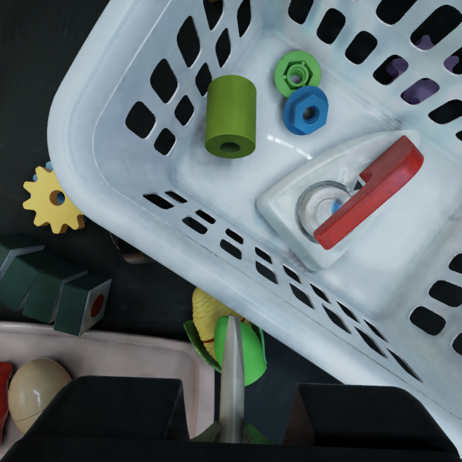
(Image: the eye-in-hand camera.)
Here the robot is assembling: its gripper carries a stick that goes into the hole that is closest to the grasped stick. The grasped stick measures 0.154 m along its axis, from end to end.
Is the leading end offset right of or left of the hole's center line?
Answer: Right

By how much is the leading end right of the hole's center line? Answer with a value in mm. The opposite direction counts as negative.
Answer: 5.6
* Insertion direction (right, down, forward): [0.03, -0.98, 0.17]
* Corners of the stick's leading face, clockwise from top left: [228, 315], [234, 315], [239, 317], [234, 317]
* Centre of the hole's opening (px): [230, 147]
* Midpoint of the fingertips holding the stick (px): [230, 429]
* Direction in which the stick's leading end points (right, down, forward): [0.03, -0.92, 0.38]
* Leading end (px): [234, 316]

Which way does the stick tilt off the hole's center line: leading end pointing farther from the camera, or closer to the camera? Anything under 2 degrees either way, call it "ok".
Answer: Farther

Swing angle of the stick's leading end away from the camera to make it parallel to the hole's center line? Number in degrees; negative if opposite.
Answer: -12
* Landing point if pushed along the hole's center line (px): [238, 147]
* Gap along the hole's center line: 103.9 mm
